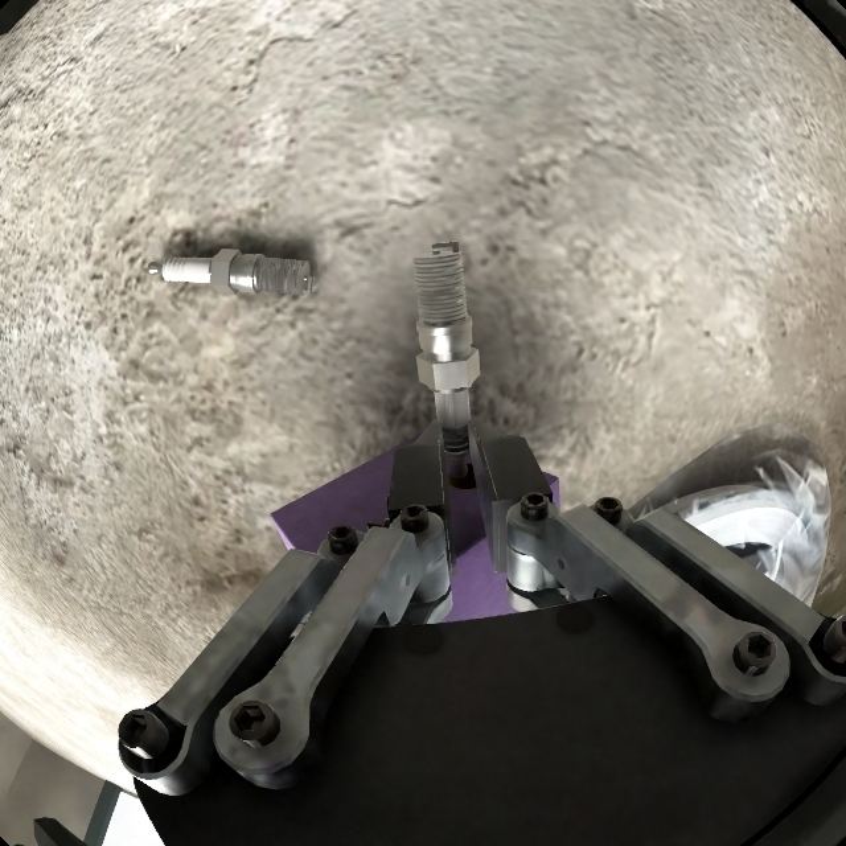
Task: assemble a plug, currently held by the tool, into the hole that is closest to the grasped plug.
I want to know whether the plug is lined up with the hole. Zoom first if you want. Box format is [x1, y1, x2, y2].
[340, 330, 540, 530]
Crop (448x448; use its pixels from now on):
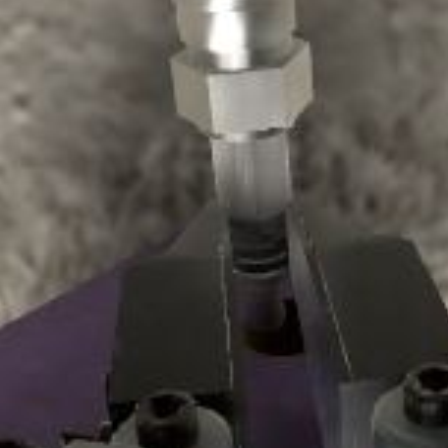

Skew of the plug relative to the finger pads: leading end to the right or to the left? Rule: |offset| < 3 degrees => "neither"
neither

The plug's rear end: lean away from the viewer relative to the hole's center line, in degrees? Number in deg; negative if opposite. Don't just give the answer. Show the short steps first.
If it were straight, the plug would be seen about 58° from end-on
It's seen about 53° from end-on
Its rear end leans 58 - 53 = 5° toward the viewer, so its leading end points away from the viewer
Final answer: -5

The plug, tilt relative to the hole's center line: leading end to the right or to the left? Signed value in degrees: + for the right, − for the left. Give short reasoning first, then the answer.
Leading end at (265, 321)
50 mm back along its center line: (235, 6)
If it were straight, that would be at (199, 3)
The difference has a component of 34.7 px to the right
At about 7.64 px/mm, that's 34.7 / 7.64 = 4.5 mm
Its rear end leans asin(4.5 / 50) = 5° that way, so its leading end points to the left
Final answer: -5
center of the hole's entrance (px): (292, 325)
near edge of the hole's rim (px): (298, 354)
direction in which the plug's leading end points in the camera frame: [0.12, 0.86, 0.49]
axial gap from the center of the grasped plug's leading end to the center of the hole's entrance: 1.4 mm
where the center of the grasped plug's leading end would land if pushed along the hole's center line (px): (267, 329)
